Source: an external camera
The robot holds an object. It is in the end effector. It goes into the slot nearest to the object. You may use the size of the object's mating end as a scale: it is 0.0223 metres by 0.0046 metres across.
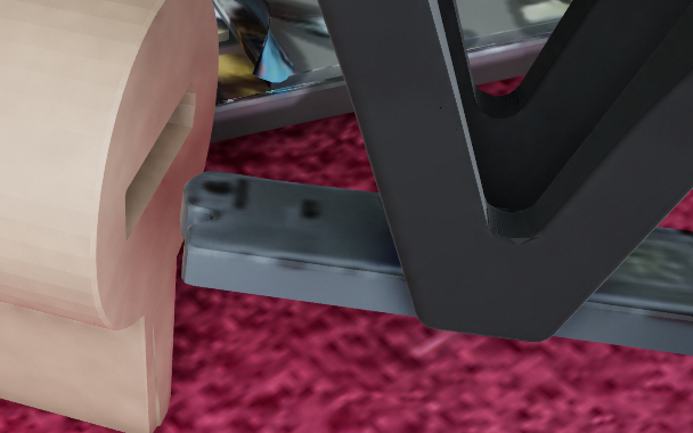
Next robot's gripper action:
Tilt the object's back end 6° down in the image and 13° toward the camera, pivoting on its leading end. Roll it 14° counterclockwise, as seen from its back end. Move the object 7 mm up in the image and 13 mm away from the camera. Then push it straight in.
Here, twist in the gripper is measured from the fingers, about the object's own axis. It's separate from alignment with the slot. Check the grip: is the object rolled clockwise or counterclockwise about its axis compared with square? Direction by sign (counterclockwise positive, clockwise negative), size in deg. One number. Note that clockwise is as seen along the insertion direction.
-5
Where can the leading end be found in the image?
(178, 221)
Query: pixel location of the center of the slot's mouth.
(162, 155)
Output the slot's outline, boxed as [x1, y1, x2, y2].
[125, 84, 195, 241]
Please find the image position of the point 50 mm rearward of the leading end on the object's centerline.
(611, 277)
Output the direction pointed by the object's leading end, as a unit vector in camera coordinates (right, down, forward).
[-0.99, -0.13, 0.08]
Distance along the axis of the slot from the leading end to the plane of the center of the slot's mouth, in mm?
7 mm
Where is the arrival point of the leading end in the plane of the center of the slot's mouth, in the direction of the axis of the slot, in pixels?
(119, 208)
